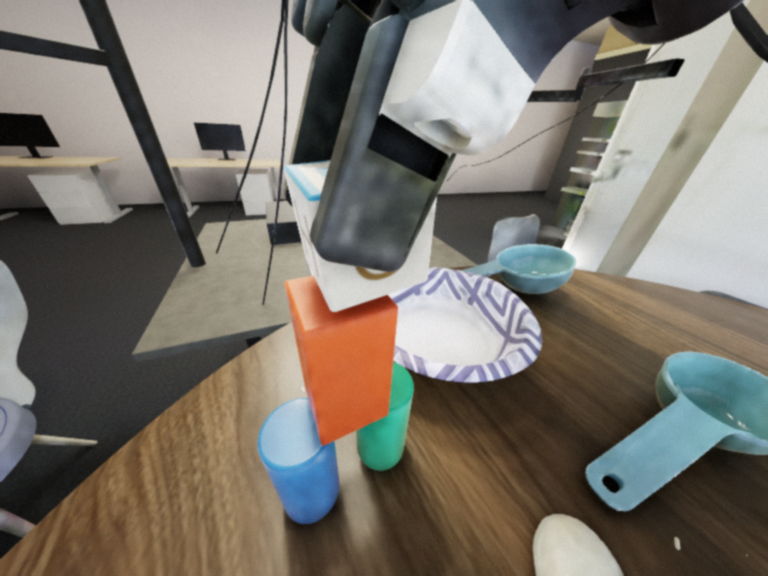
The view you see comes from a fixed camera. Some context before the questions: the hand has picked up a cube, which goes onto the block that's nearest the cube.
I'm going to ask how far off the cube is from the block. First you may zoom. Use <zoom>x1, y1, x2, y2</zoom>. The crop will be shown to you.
<zoom>220, 120, 510, 410</zoom>
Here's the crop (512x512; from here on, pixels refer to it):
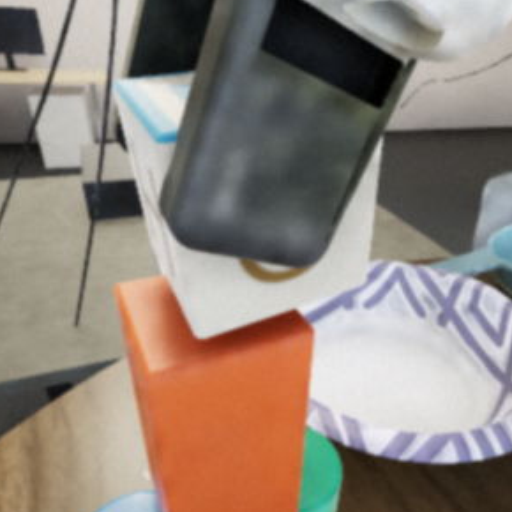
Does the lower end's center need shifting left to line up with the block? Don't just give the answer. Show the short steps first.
Lower end at [252, 266], block at [208, 303]
Gap along the axis ≈ 6.2 mm
Pushed straight on, it lands at [252, 294]
Its miss has a component of 44.5 px right
Scale that way ≈ 5.36 px/mm
Offset = 44.5 / 5.36 = 8.3 mm
Final answer: yes
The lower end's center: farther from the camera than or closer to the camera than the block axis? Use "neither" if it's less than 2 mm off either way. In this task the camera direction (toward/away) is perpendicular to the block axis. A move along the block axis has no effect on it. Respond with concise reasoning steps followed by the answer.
Lower end at [252, 266], block at [208, 303]
Gap along the axis ≈ 6.2 mm
Pushed straight on, it lands at [252, 294]
Its miss has a component of 8.1 px farther from the camera
Scale that way ≈ 2.9 px/mm
Offset = 8.1 / 2.9 = 2.8 mm
Final answer: farther
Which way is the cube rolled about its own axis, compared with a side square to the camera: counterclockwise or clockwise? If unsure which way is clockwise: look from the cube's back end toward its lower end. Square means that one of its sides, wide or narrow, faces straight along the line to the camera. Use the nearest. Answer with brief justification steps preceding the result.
Across its lower end, its midline runs from [171, 289] to [324, 245]
Square to the camera, that would run from [168, 272] to [334, 259]
So it's rolled about 20° counterclockwise
Final answer: counterclockwise
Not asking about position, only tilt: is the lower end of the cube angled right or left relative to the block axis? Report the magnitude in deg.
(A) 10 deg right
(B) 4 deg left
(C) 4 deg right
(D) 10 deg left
C
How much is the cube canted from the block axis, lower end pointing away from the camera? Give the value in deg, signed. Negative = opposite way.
5
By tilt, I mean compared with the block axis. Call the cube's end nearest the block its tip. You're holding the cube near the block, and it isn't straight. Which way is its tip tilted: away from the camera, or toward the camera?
away
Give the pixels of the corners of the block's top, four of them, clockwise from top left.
[110, 281], [251, 255], [319, 328], [142, 378]
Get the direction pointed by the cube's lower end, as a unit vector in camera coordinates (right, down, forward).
[0.02, 0.78, 0.62]
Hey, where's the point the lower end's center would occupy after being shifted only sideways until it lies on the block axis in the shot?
[206, 274]
